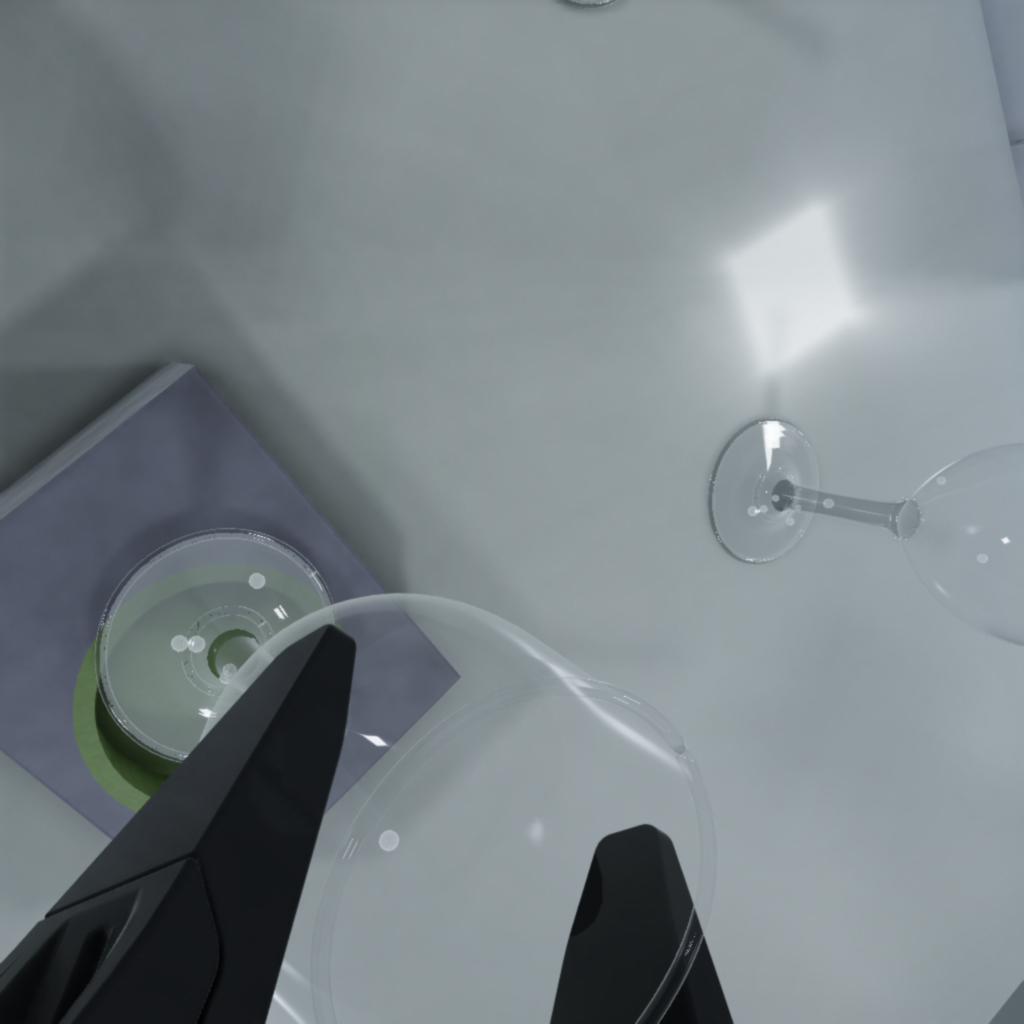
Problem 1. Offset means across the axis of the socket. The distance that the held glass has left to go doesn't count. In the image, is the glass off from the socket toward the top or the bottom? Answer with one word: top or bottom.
top

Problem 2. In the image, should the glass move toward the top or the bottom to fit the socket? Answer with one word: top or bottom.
bottom

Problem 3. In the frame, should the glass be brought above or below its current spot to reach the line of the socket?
Below

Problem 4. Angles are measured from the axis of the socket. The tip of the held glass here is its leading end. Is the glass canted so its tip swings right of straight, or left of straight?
Left

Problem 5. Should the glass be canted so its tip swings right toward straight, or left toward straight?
Right

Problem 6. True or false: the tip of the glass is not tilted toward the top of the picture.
True

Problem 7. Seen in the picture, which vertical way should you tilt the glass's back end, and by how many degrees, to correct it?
Down, 4°
